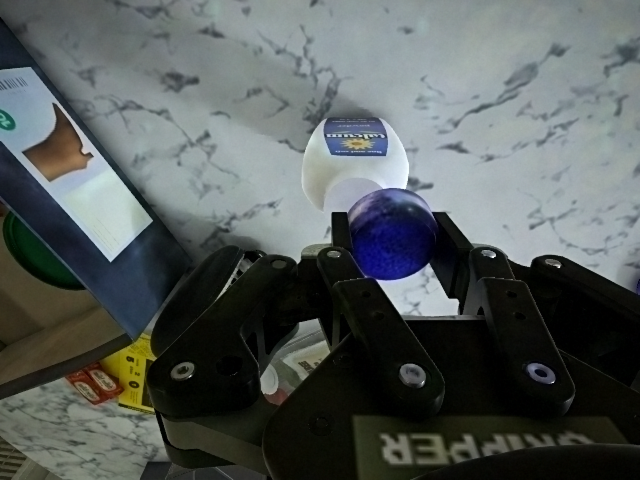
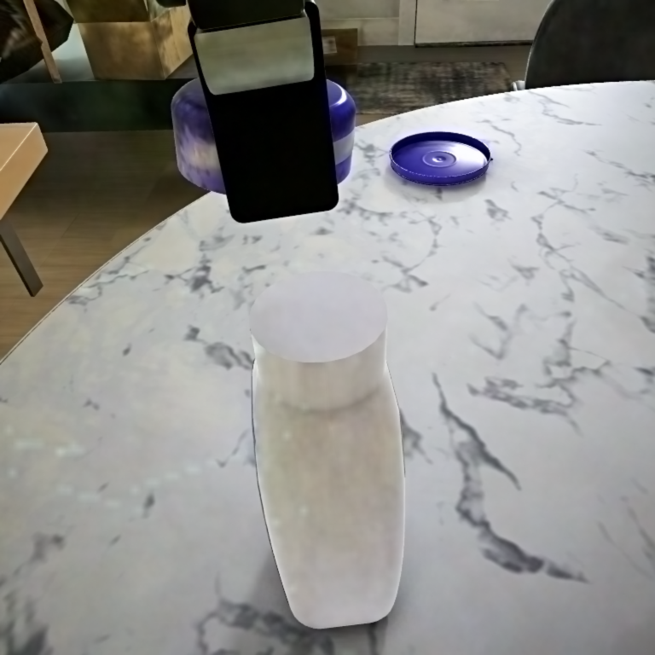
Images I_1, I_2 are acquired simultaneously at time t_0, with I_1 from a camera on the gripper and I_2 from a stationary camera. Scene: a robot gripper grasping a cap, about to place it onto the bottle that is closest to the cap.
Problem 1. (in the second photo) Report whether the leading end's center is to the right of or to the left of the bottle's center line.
left

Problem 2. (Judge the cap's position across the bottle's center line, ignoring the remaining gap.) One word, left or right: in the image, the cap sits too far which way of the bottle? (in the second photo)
left

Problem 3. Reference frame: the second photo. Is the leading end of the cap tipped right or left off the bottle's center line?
left

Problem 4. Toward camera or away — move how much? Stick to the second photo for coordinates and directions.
12.6 mm toward the camera.

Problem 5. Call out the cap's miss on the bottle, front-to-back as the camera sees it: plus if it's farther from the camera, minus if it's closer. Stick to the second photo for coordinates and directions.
+12.6 mm

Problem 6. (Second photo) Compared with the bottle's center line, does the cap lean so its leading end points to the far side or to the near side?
near side

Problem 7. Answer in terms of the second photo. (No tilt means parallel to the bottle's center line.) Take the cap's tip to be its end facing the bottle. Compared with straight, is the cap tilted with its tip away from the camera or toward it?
It's tilted with its tip toward the camera.
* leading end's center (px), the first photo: [387, 226]
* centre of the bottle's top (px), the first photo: [356, 208]
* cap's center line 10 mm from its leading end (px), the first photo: [390, 239]
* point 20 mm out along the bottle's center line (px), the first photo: [357, 225]
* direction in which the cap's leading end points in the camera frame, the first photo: [-0.01, -0.59, 0.81]
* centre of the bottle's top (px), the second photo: [317, 312]
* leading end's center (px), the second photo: [265, 163]
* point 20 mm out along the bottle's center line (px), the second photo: [312, 248]
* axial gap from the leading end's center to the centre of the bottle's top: 36.4 mm
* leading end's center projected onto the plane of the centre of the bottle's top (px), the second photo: [282, 285]
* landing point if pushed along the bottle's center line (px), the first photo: [380, 195]

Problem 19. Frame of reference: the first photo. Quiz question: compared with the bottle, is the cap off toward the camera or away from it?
Toward it
